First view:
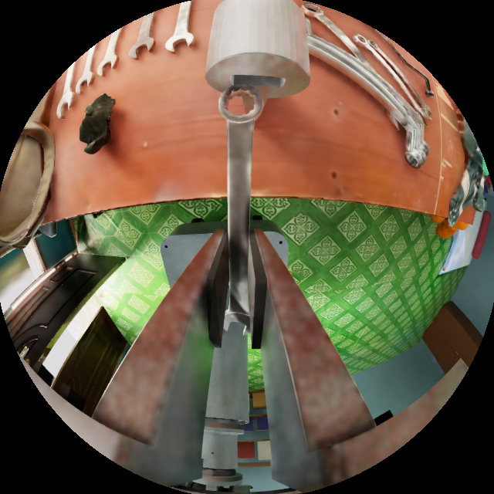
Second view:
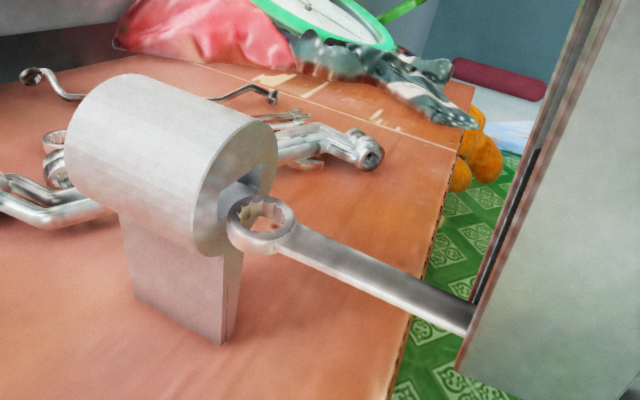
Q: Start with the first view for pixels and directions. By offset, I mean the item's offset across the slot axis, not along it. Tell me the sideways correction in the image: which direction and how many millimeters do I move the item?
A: Right, 7.0 mm
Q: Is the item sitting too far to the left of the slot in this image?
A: Yes
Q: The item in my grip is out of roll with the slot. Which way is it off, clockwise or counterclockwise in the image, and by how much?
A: Counterclockwise, by 5.5°.
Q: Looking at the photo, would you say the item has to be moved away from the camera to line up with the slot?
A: No
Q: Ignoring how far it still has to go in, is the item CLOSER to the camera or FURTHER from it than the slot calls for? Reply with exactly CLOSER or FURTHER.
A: FURTHER
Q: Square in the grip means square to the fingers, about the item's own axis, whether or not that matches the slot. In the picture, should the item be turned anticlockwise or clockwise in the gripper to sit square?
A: clockwise
